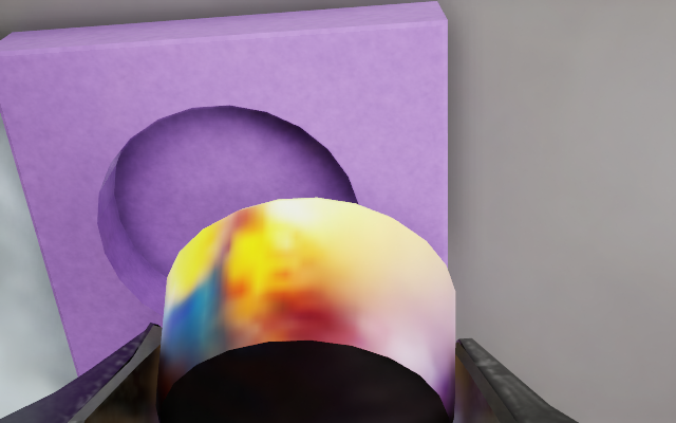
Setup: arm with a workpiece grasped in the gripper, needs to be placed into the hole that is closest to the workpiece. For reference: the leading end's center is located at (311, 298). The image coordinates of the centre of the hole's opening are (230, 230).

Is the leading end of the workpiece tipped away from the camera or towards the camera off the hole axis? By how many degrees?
13° towards
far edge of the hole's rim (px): (218, 335)
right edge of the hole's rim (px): (359, 248)
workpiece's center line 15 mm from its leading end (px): (308, 360)
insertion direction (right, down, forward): [-0.01, -0.47, 0.88]
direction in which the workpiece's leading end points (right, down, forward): [0.01, -0.66, 0.75]
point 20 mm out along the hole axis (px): (217, 279)
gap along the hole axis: 22.7 mm
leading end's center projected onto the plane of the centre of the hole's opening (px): (313, 240)
